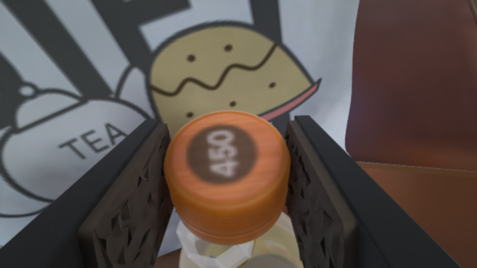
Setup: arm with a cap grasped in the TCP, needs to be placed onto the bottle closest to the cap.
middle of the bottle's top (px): (212, 223)
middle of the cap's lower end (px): (229, 190)
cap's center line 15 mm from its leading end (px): (227, 161)
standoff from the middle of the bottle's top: 21.4 mm
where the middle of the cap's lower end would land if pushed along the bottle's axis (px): (244, 218)
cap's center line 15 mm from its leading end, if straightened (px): (215, 164)
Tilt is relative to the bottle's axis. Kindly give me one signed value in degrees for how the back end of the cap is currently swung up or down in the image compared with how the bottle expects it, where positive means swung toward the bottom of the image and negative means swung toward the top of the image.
-3°
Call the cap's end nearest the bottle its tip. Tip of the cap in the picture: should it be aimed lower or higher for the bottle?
higher
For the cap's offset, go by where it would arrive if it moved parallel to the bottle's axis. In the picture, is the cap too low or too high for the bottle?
It's too high in the picture.
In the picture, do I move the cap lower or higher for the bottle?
Move it lower in the picture.
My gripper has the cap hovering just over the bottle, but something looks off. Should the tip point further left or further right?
Further right.
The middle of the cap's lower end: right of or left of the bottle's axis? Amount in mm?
right, 11.7 mm
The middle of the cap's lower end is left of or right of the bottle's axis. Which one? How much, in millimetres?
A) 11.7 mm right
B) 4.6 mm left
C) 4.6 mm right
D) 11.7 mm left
A
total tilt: 12 degrees
